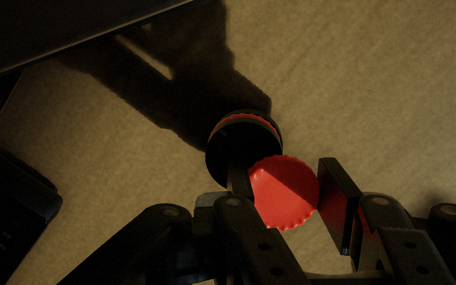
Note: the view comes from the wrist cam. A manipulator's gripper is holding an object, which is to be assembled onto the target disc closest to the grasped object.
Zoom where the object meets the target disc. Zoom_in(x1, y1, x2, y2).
zoom_in(140, 25, 400, 285)
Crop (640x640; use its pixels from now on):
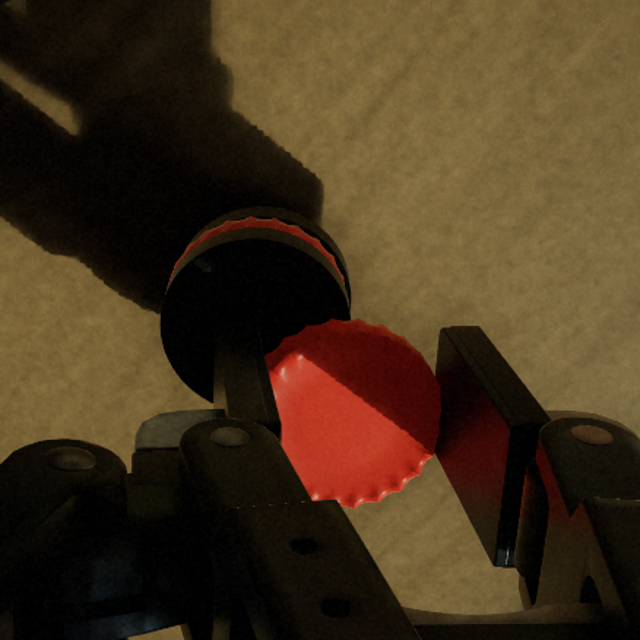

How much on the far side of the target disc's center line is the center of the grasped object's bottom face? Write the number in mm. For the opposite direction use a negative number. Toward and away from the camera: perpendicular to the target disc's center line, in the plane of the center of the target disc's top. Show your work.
Leading end at (340, 406), target disc at (254, 329)
Gap along the axis ≈ 4.2 mm
Pushed straight on, it lands at (339, 394)
Its miss has a component of 62.1 px farther from the camera
Scale that way ≈ 5.35 px/mm
Offset = 62.1 / 5.35 = 11.6 mm
Answer: 11.6

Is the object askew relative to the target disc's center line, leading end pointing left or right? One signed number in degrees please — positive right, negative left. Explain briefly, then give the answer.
Leading end at (340, 406)
10 mm back along its center line: (350, 434)
If it were straight, that would be at (341, 436)
The difference has a component of 8.6 px right
At about 6.41 px/mm, that's 8.6 / 6.41 = 1.3 mm
Its tail end leans asin(1.3 / 10) = 7° that way, so its leading end points left
Answer: -7
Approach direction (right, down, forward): [0.08, -0.37, 0.92]
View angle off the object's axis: 28°
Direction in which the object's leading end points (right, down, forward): [-0.05, -0.34, 0.94]
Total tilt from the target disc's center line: 8°
